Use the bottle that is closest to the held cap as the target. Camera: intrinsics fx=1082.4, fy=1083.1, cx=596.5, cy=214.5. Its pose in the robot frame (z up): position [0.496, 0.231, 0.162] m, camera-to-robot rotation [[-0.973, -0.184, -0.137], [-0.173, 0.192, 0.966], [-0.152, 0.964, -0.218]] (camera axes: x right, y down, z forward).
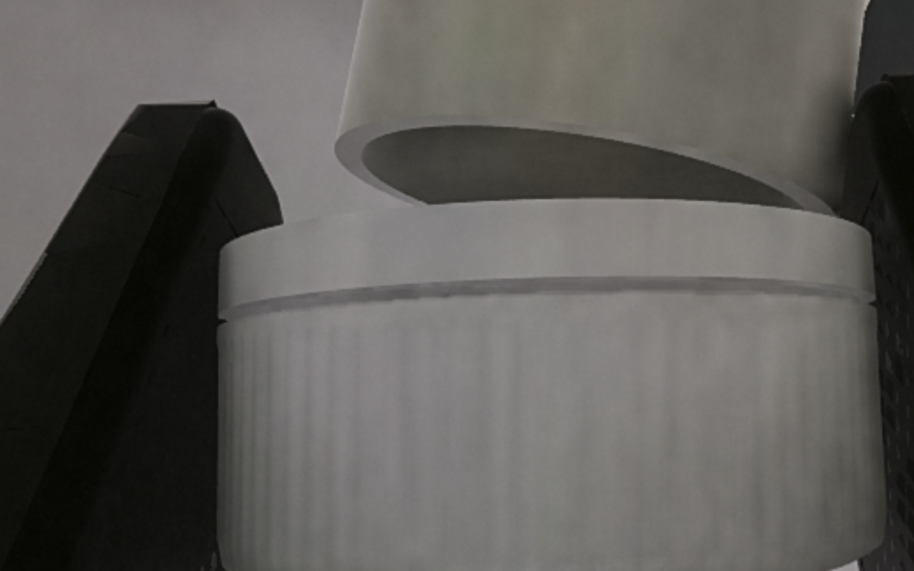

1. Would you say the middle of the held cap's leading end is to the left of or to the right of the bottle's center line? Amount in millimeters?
Left, 1.6 mm

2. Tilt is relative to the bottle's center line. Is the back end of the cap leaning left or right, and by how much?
Right, 11°

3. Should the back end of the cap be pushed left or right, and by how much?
Left, 11°

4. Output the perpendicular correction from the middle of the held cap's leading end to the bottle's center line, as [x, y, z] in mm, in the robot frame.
[-2.0, 3.6, 0.0]

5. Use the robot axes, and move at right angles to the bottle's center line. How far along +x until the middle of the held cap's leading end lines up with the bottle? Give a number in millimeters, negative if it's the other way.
-2.0

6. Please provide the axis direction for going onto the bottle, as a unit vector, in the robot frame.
[0.00, 0.00, -1.00]

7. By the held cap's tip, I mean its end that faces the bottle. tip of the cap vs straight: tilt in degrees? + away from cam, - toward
-2°

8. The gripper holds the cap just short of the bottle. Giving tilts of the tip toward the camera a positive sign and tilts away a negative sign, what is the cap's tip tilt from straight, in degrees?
+2°

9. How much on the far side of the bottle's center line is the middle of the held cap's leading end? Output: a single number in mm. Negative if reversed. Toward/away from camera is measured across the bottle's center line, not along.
-3.9

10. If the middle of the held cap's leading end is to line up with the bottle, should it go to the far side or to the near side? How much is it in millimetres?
Far side, 3.9 mm

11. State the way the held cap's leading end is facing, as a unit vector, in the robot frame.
[0.19, -0.01, -0.98]

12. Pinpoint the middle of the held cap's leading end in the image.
(550,258)

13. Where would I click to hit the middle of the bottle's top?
(584,200)

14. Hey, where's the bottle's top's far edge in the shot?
(575,246)

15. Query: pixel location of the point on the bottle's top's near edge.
(600,127)

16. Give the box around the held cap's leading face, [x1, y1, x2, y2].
[221, 198, 870, 292]

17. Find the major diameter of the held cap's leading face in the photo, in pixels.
649 px

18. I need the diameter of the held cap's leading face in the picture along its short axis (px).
93 px

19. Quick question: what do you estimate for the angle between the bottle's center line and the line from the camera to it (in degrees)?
77°

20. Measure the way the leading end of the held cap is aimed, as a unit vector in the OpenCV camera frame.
[-0.03, -0.98, 0.18]

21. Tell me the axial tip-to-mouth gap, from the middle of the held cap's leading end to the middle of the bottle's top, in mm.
5.0 mm

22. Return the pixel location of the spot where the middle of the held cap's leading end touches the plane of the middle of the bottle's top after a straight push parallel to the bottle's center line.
(562,182)
